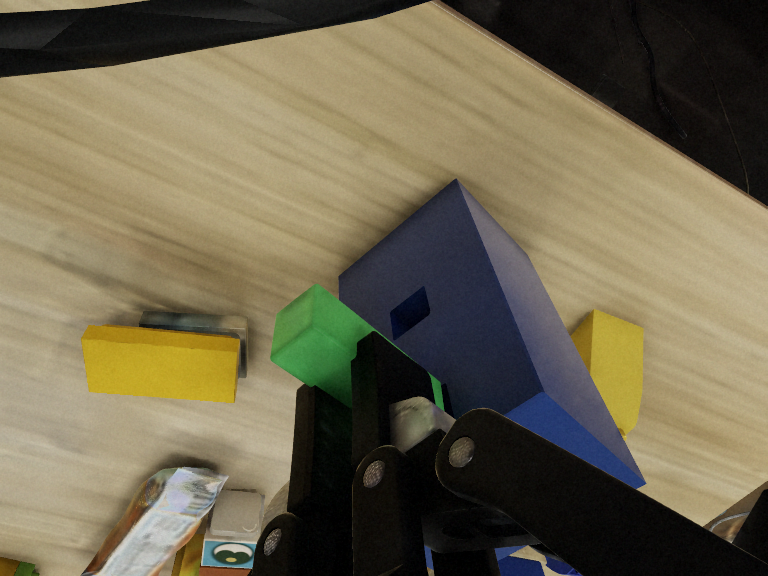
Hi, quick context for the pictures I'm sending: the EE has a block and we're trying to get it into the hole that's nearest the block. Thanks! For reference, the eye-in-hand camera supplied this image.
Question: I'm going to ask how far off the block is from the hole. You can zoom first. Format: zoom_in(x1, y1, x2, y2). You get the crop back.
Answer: zoom_in(250, 280, 510, 540)
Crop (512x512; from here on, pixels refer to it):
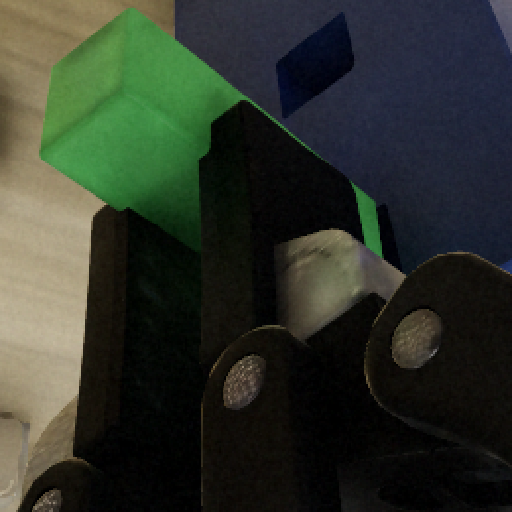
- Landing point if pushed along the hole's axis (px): (351,275)
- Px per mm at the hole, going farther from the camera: 4.5
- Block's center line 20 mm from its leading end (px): (245,198)
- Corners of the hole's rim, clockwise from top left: (300,259), (386,201), (406,289), (312,349)
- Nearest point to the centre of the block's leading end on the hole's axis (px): (340,266)
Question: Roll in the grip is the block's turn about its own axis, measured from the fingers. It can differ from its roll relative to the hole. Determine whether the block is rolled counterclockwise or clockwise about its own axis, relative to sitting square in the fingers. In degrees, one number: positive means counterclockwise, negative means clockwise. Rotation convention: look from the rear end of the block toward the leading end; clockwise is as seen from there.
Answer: -5
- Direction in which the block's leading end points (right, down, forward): [0.67, 0.57, 0.47]
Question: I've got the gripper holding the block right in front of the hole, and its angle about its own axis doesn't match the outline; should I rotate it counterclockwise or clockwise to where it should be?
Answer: Rotate it 5° counterclockwise.
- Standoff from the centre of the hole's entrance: 2.2 mm
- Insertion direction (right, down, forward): [0.68, 0.57, 0.46]
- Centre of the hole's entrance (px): (350,273)
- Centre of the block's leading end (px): (341,268)
